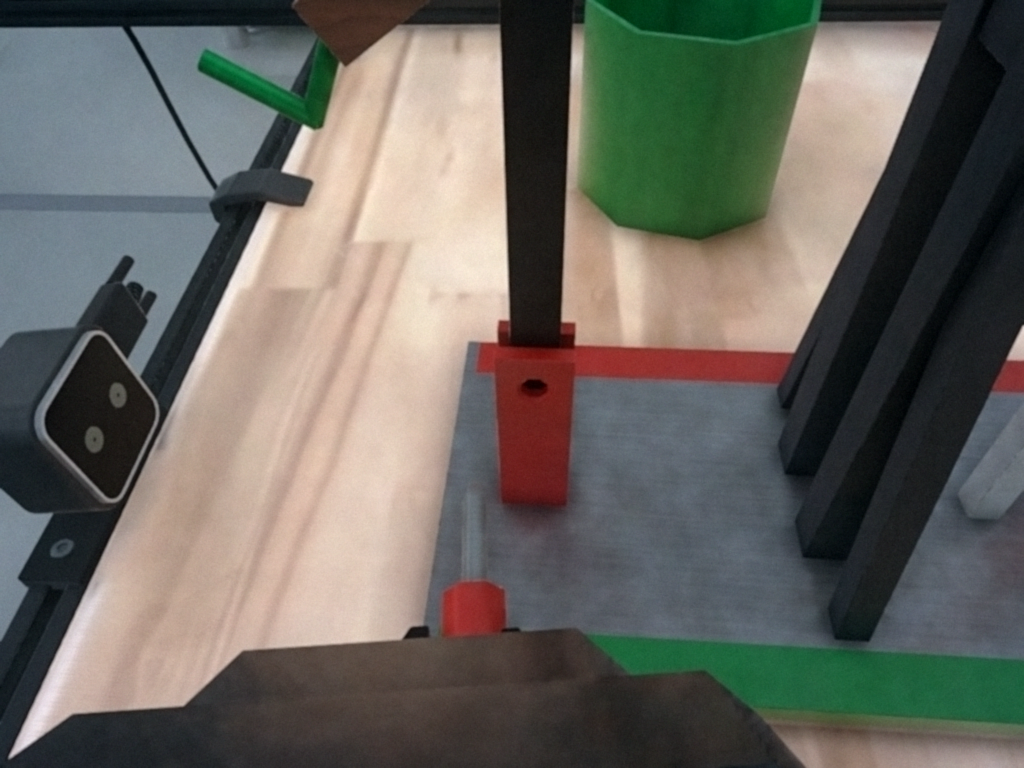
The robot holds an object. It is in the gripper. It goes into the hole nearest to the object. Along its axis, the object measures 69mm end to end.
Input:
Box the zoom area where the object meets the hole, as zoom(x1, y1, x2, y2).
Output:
zoom(330, 350, 580, 600)
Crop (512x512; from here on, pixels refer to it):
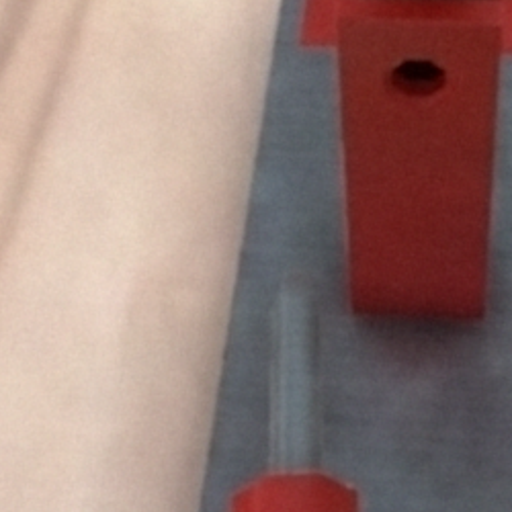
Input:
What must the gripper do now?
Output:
Swing the object's rear end 6° to the left and 4° away from the viewer, pivoting on its leading end. Move the object 13.5 mm to the right and 6.7 mm toward the viewer. Then slide it straight in.
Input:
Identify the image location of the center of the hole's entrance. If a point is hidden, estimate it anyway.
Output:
(418, 83)
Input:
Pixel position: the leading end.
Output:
(296, 272)
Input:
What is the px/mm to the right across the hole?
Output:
7.3
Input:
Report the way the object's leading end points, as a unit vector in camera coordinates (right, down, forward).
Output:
[-0.04, -0.69, 0.72]
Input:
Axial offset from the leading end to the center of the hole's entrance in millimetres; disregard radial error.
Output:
28.3 mm
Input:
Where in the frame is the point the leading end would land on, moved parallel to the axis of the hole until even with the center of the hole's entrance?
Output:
(317, 105)
